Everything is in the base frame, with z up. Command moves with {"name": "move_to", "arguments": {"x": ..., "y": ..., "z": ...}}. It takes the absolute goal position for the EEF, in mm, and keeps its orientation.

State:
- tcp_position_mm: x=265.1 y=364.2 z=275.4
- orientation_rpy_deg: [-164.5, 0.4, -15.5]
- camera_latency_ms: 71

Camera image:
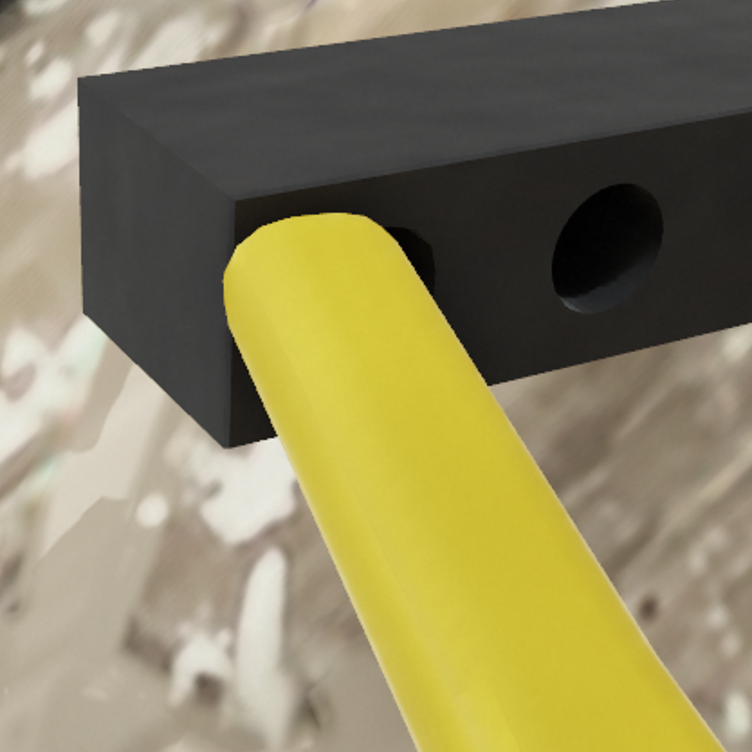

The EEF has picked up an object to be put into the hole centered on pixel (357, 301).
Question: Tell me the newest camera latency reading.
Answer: 71 ms
